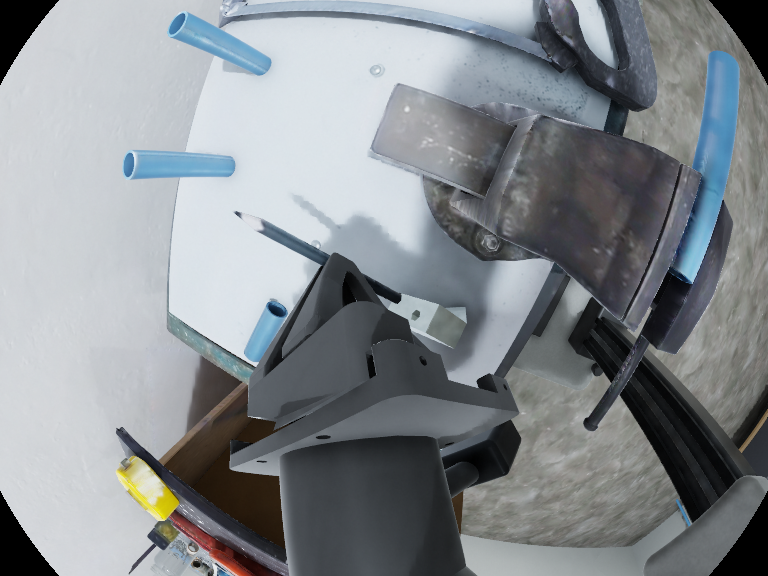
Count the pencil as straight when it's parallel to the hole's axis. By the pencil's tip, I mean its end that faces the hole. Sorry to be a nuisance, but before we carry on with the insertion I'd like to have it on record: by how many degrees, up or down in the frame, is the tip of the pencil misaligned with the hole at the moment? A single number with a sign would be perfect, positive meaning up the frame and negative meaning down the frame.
+2.9°

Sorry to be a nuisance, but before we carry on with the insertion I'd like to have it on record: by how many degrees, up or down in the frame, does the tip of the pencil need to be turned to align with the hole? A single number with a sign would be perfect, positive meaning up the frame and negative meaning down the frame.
-2.9°

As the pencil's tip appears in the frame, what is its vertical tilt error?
Tip tilted up

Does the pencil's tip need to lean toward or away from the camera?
It needs to lean toward the camera.

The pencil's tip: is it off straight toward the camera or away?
Away, by 3.1°.

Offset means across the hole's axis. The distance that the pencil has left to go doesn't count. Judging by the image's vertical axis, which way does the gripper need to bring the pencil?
Down
